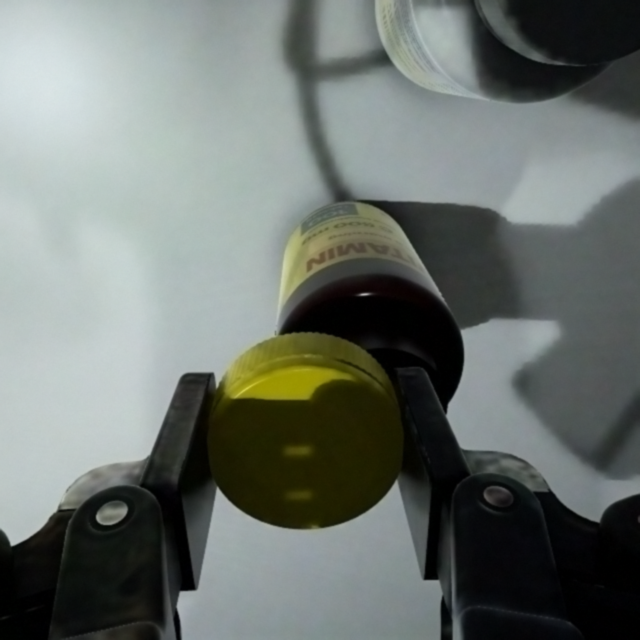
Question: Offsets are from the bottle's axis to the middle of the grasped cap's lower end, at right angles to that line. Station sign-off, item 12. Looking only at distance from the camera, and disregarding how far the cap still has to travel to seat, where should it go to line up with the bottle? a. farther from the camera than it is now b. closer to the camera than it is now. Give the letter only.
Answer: a
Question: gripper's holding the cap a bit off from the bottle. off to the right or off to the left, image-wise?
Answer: to the left
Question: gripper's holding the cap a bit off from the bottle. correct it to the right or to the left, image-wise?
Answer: to the right
